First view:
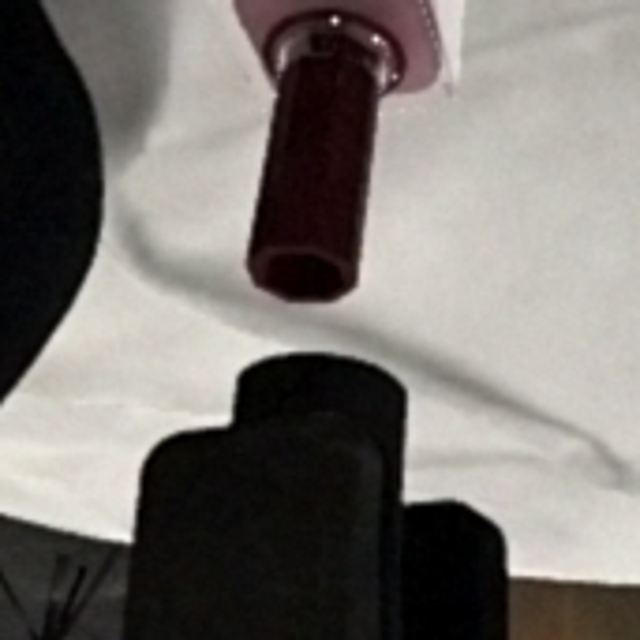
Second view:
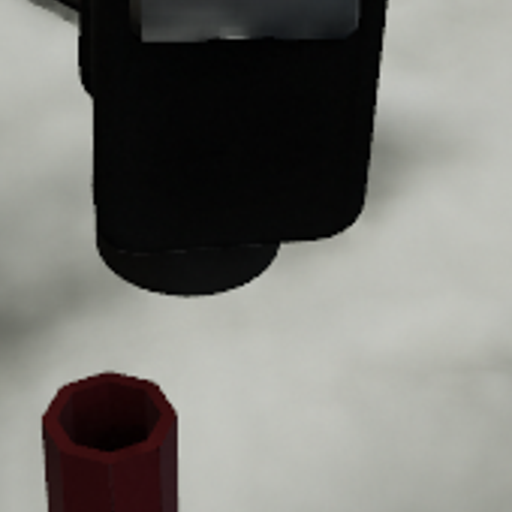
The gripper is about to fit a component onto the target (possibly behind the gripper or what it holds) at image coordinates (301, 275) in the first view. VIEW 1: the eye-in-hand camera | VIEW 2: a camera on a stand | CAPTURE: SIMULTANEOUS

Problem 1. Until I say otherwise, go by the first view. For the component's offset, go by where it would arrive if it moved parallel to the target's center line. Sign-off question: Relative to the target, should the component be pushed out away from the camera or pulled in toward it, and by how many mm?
Out away from the camera, 8 mm
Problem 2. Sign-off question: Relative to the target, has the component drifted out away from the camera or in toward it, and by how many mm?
In toward the camera, 8 mm
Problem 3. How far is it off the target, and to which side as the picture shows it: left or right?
4 mm to the right
